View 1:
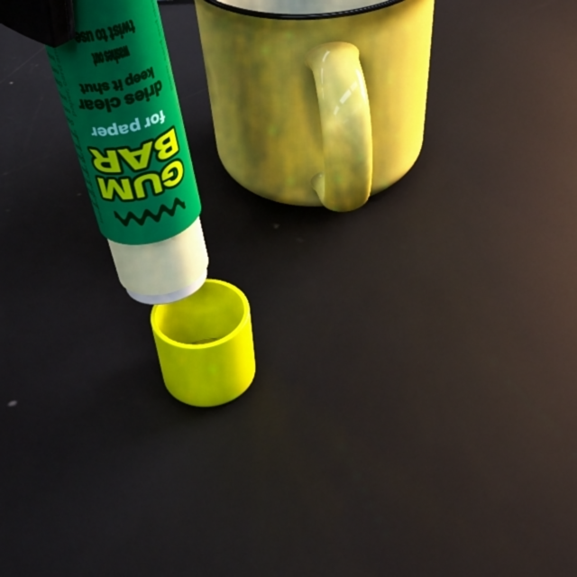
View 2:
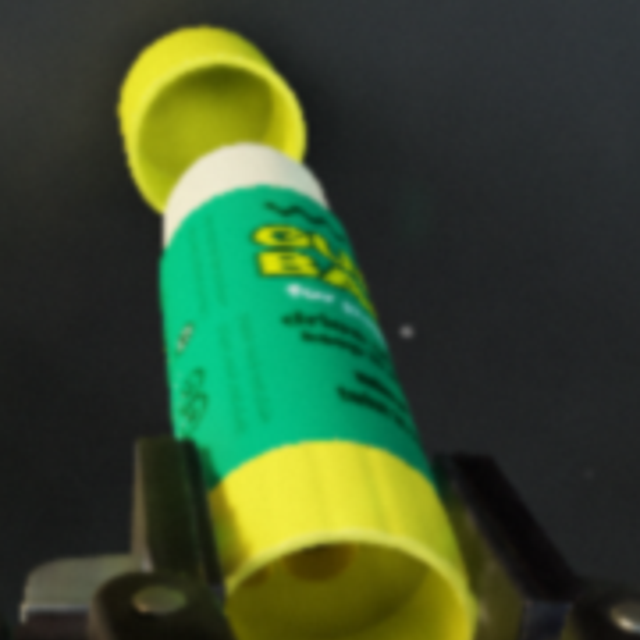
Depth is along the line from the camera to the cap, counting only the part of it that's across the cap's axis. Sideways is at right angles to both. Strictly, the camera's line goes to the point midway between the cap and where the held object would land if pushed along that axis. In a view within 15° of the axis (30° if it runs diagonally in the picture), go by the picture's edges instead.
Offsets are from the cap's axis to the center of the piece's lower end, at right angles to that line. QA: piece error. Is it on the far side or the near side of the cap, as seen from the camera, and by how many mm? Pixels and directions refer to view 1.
Far side, 3.9 mm
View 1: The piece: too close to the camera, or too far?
Too far
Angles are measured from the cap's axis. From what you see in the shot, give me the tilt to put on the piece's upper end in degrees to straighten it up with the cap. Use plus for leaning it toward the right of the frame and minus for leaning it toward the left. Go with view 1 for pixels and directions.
3°
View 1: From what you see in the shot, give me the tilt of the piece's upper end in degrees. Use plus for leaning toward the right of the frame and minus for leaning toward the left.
-3°
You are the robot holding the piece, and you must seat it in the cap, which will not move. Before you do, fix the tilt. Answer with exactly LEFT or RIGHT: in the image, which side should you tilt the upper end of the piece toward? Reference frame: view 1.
RIGHT
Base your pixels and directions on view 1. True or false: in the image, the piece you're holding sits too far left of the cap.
True
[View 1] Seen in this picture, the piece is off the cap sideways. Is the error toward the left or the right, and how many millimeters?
Toward the left, 8.2 mm
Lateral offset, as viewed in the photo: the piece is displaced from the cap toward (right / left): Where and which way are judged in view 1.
Left
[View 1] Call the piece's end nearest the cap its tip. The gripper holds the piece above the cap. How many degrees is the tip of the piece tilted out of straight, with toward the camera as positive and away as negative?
+7°
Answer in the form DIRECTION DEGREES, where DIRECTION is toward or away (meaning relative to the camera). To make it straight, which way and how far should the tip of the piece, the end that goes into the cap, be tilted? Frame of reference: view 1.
away 7
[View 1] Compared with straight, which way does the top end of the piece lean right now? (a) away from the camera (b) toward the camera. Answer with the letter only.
a
